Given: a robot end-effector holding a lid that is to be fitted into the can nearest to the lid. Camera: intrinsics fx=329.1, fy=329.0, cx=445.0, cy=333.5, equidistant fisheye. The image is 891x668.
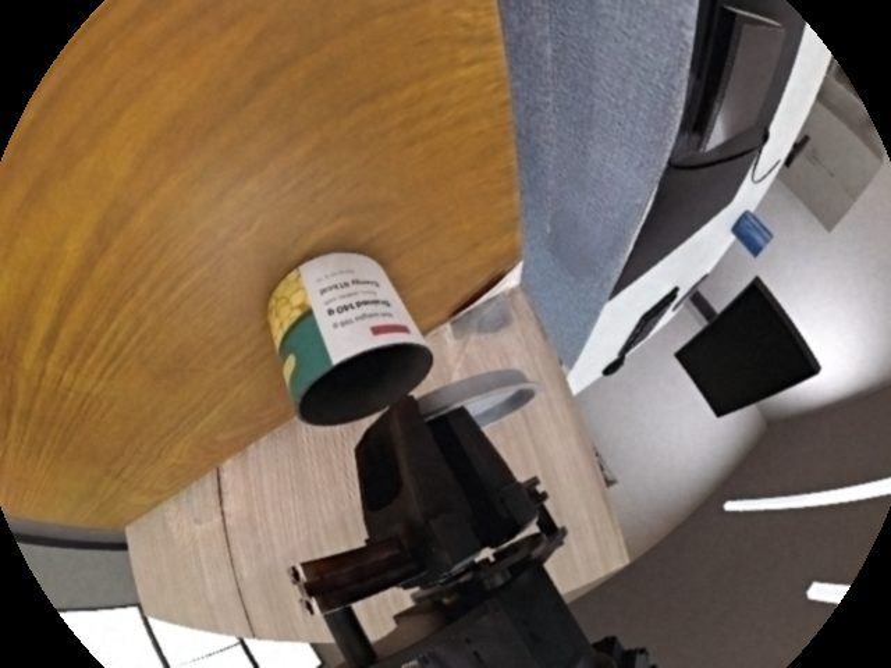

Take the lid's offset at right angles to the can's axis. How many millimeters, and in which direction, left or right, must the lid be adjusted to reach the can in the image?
30 mm, left
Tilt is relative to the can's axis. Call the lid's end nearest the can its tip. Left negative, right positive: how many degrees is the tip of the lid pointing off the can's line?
10°
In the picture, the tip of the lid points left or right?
right
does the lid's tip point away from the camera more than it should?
no
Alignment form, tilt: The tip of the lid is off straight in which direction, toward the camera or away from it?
The tip is off straight by 2° toward the camera.
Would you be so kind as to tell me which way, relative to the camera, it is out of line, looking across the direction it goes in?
Toward the camera
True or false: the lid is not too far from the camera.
True
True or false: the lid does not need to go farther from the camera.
False
